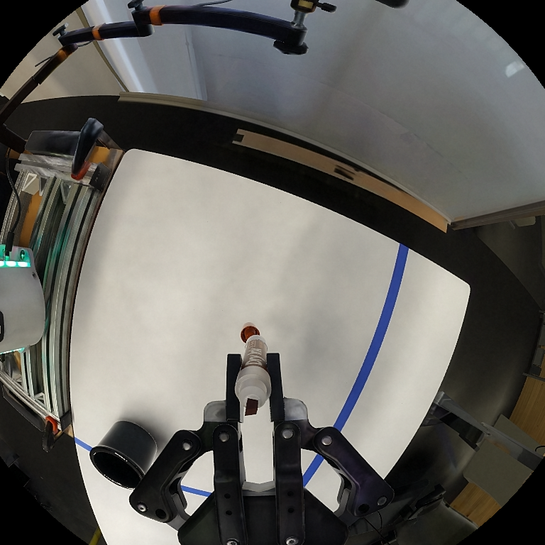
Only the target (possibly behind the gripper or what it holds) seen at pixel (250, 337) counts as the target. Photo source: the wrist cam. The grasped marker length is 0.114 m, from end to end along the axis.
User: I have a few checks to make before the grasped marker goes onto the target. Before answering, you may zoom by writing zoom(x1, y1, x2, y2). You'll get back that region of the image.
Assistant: zoom(220, 310, 320, 410)
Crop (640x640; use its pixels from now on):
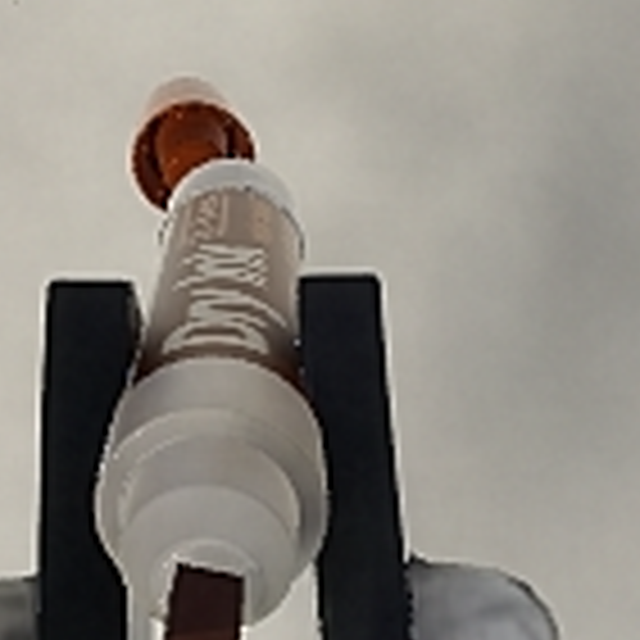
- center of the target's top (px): [195, 172]
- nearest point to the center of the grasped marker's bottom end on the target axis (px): [199, 196]
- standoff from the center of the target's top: 12 mm

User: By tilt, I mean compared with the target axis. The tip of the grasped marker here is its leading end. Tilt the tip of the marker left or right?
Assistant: Left

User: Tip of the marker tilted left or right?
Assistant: Right
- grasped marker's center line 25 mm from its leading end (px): [229, 272]
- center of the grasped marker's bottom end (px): [233, 222]
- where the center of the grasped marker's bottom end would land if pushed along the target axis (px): [227, 197]

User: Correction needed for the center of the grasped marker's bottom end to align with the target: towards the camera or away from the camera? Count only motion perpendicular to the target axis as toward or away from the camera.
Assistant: towards

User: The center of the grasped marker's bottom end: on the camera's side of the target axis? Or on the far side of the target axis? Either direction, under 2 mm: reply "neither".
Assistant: far side
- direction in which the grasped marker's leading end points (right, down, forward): [-0.05, 0.08, 1.00]
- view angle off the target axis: 17 deg
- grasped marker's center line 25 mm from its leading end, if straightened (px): [249, 289]

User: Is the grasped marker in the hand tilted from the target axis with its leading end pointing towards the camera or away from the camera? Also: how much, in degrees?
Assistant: 6 deg away

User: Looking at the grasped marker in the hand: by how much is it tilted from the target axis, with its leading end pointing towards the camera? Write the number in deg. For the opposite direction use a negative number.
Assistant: -6
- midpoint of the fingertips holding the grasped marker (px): [215, 312]
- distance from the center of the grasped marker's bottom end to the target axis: 6 mm
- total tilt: 7 deg
